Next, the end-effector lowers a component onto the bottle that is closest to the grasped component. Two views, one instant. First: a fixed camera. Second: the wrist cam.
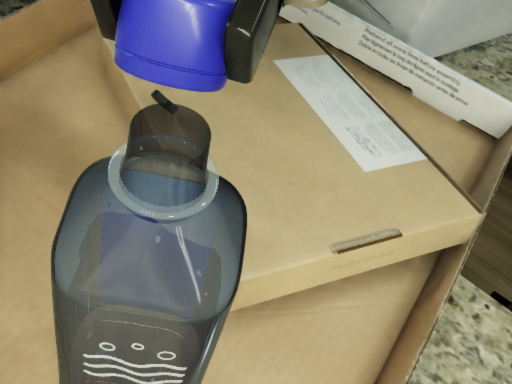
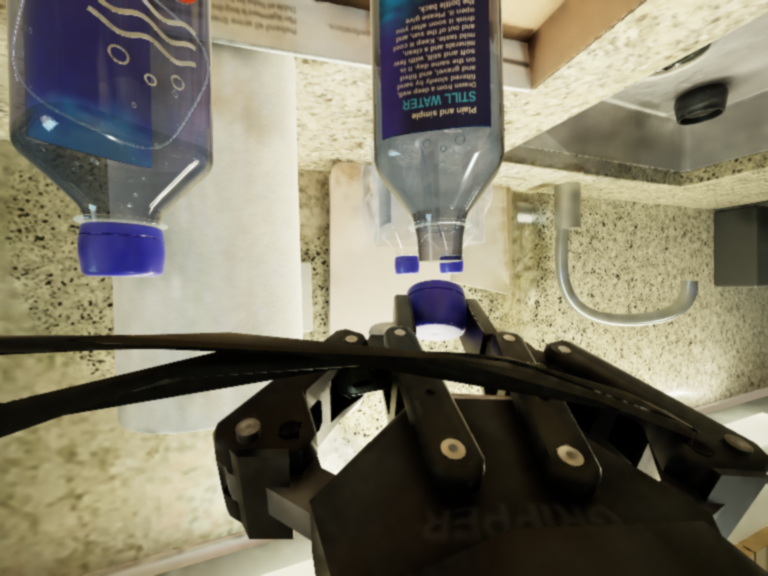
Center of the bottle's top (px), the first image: (171, 130)
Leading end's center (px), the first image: (170, 74)
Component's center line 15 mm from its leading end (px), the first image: (182, 17)
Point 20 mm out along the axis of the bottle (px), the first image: (180, 75)
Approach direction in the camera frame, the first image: [-0.22, 0.62, 0.75]
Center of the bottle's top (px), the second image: (440, 261)
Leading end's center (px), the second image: (435, 292)
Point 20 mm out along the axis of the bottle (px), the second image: (441, 299)
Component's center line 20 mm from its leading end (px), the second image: (435, 329)
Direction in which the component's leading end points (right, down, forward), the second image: [0.05, -0.89, 0.44]
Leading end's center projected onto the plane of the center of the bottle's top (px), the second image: (434, 261)
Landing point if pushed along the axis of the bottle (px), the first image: (163, 118)
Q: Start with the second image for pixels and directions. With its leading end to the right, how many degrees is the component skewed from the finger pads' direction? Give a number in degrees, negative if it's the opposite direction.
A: +0.9
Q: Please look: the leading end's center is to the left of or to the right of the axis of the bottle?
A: Left
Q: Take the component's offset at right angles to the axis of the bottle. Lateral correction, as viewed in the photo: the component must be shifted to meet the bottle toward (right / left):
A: Right
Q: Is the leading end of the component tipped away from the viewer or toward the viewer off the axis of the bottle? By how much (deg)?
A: Away, 28.0 deg
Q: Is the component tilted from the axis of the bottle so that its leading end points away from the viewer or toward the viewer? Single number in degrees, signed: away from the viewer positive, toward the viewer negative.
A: +28.0
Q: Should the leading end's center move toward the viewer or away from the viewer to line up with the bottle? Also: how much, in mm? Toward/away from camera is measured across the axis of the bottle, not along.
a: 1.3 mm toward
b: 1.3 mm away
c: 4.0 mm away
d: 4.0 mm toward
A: c
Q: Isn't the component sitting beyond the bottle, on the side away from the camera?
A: No
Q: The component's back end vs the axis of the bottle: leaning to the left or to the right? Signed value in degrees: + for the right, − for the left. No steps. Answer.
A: +0.1
